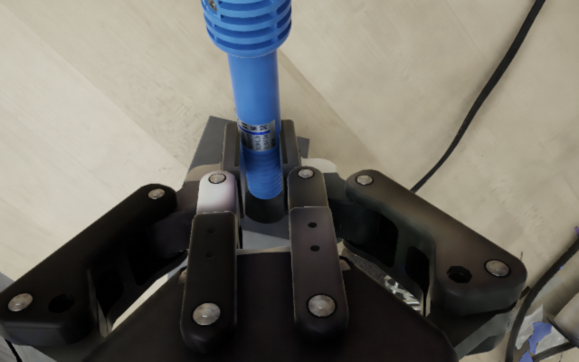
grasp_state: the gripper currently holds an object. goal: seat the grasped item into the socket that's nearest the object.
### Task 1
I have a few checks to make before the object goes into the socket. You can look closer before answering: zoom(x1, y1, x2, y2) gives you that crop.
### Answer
zoom(160, 60, 370, 270)
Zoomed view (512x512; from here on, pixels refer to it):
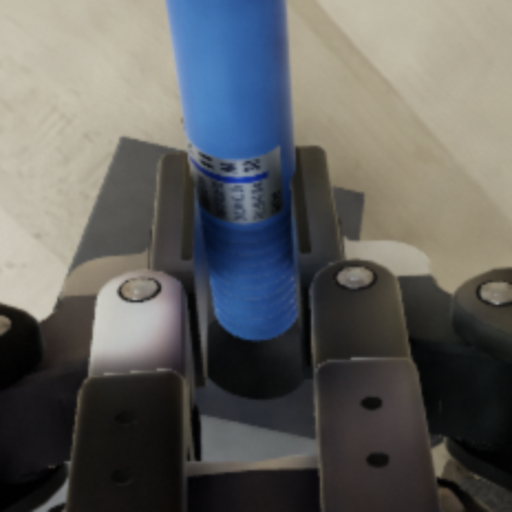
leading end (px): [257, 303]
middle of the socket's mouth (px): [254, 354]
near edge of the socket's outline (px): [243, 397]
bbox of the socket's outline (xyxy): [196, 312, 310, 399]
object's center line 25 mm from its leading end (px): [249, 226]
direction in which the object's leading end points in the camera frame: [0.01, 0.54, 0.84]
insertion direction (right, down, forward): [-0.21, 0.69, 0.69]
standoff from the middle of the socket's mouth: 5.6 mm
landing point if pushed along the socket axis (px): [252, 323]
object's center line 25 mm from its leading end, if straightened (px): [282, 205]
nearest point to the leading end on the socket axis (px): [259, 334]

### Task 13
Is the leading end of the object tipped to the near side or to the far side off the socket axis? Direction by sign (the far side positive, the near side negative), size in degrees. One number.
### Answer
14.4

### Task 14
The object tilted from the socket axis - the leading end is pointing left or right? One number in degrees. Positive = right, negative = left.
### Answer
10.5

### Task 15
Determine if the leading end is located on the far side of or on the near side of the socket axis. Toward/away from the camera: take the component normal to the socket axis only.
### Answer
far side

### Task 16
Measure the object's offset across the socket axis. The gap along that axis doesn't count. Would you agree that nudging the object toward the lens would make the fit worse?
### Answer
No
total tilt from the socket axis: 17.8°
